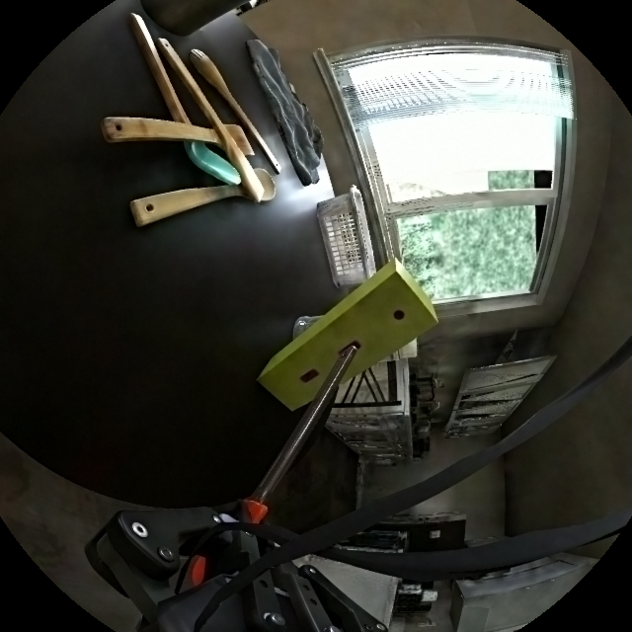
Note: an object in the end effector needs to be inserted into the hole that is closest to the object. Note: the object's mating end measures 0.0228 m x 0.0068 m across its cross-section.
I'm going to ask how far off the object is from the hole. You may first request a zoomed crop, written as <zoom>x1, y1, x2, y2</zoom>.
<zoom>320, 300, 420, 400</zoom>
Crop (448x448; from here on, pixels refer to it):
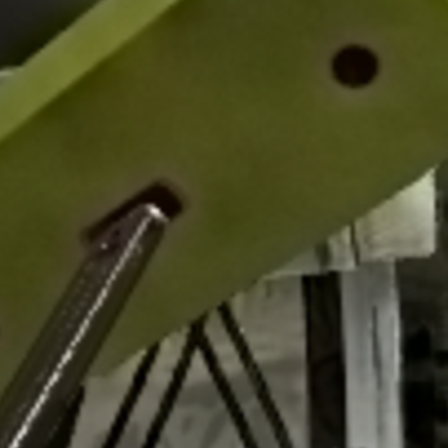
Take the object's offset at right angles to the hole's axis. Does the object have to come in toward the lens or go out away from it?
out
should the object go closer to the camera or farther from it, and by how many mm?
farther from the camera, 7.1 mm
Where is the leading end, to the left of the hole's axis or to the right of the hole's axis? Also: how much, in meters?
Right, 0.0010 m
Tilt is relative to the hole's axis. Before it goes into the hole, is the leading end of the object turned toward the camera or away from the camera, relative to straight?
toward
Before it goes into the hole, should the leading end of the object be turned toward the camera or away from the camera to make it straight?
away
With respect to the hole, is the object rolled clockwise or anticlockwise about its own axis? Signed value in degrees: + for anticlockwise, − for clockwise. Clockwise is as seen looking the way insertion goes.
3.5
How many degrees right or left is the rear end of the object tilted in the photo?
9.4° left.
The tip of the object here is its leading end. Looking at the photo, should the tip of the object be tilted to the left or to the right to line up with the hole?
To the left.
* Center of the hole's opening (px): (133, 221)
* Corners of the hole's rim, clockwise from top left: (80, 234), (160, 179), (187, 207), (107, 260)
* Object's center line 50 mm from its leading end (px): (52, 367)
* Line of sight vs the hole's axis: 35.1°
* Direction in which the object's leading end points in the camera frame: [0.43, -0.48, 0.76]
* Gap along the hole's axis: 0.0093 m
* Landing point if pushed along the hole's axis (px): (144, 198)
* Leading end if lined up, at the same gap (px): (126, 243)
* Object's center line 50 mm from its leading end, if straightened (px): (97, 363)
